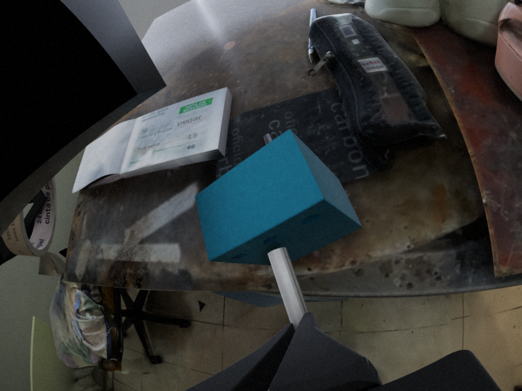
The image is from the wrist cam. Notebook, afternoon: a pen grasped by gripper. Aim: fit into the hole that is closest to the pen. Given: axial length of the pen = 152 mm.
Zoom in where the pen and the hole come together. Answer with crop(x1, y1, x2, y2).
crop(220, 210, 340, 330)
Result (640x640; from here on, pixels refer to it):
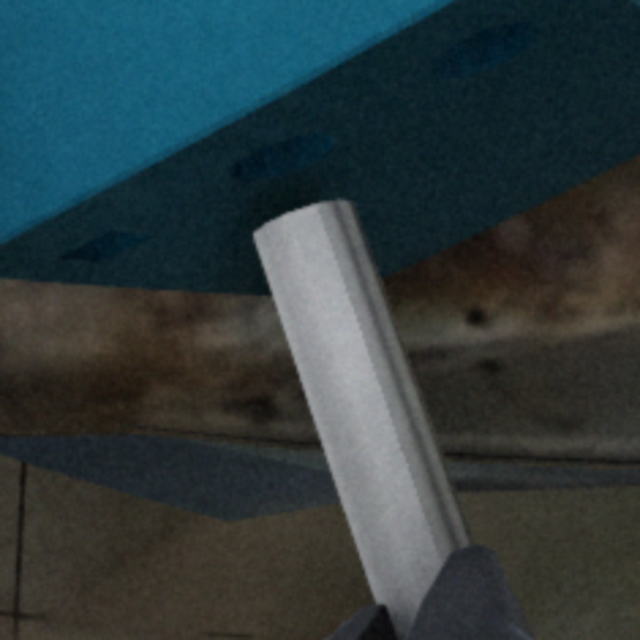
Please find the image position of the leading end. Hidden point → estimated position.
(303, 221)
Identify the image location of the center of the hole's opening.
(282, 158)
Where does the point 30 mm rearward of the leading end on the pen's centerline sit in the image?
(407, 522)
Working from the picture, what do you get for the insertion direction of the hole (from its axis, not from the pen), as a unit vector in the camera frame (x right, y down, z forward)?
[-0.29, -0.84, 0.46]
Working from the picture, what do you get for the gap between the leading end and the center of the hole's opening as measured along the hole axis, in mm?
7.6 mm
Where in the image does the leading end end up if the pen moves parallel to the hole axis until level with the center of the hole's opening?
(278, 149)
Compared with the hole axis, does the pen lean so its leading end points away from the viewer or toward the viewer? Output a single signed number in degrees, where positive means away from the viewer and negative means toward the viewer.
-1
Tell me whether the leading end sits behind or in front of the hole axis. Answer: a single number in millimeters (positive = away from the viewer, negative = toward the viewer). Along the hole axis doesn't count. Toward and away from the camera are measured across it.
-3.1
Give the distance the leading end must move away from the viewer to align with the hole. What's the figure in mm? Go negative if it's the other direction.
+3.1
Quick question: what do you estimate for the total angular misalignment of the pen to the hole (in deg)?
1°
